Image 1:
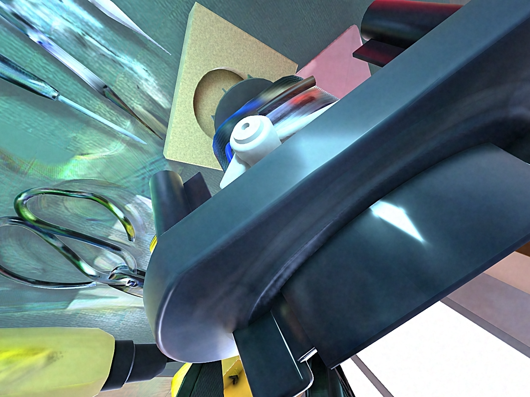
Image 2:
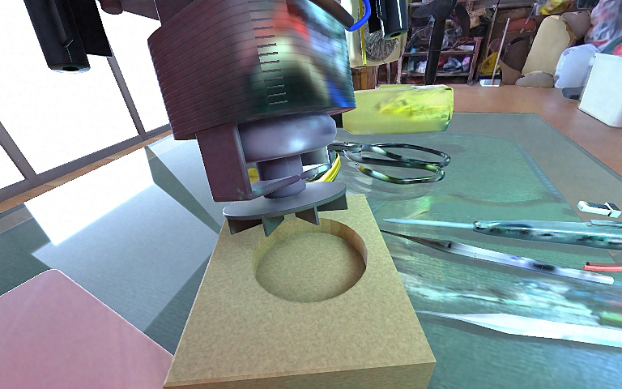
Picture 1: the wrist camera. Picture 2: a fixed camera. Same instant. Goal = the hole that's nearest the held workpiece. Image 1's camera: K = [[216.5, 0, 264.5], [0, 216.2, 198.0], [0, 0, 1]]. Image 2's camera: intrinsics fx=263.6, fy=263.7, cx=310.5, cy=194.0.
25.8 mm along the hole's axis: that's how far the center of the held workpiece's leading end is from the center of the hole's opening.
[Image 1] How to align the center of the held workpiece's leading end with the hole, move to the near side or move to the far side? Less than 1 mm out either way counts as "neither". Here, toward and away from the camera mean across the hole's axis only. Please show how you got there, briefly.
Image 1: leading end at (248, 116), hole at (230, 108)
Image 2: leading end at (289, 213), hole at (309, 252)
Let g be the gap along the axis, d the offset away from image 1's camera, and s the offset downward in image 1
s ≈ 6.5 mm
In image 1 it looks 15.5 mm out along the axis: 0.34 g + 0.94 d - 0.04 s = 15.5
In image 2 it looks 21.5 mm out along the axis: 0.72 g - 0.19 d + 0.67 s = 21.5
Solving: g = 25.8 mm, d = 7.4 mm
Answer: Near side
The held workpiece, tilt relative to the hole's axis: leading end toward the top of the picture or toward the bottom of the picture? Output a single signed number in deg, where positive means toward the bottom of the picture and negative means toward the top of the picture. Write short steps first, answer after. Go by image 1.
Leading end at (248, 116)
50 mm back along its center line: (275, 145)
If it were straight, that would be at (279, 118)
The difference has a component of 27.3 px toward the bottom of the picture
At about 1.49 px/mm, that's 27.3 / 1.49 = 18.3 mm
Its rear end leans asin(18.3 / 50) = 21° that way, so its leading end points toward the top of the picture
Answer: -21
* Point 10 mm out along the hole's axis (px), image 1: (233, 108)
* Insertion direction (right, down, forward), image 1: [-0.48, -0.34, 0.81]
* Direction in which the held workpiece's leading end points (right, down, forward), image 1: [-0.43, -0.65, 0.62]
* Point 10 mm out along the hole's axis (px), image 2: (308, 239)
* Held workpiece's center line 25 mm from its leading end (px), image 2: (279, 168)
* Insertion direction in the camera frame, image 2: [0.06, 0.85, 0.53]
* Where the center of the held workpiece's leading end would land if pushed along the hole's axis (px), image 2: (293, 248)
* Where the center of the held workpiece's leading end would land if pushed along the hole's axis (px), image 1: (237, 115)
